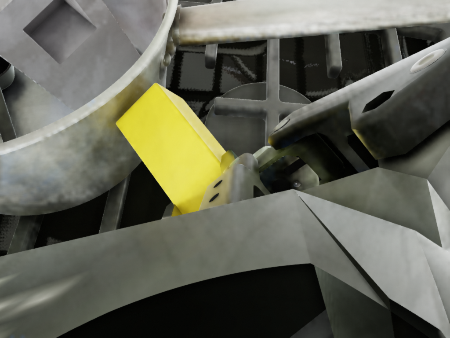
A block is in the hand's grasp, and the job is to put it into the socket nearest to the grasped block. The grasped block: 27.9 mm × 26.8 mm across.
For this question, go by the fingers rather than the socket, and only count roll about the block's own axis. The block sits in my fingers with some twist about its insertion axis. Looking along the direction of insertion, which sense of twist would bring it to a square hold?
Clockwise

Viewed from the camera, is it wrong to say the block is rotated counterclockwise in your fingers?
No

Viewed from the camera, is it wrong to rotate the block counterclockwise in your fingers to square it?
Yes

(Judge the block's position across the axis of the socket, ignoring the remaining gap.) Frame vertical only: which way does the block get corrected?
Toward the top

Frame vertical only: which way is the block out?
Toward the bottom

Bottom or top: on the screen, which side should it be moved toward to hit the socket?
top

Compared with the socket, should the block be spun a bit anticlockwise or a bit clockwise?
clockwise

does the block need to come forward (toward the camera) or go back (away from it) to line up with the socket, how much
forward, 6.3 mm

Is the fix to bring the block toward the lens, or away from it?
Toward the lens, 6.3 mm.

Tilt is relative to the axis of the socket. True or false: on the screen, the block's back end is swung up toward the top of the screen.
False

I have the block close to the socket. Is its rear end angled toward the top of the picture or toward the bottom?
Bottom

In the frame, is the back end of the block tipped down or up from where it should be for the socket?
down
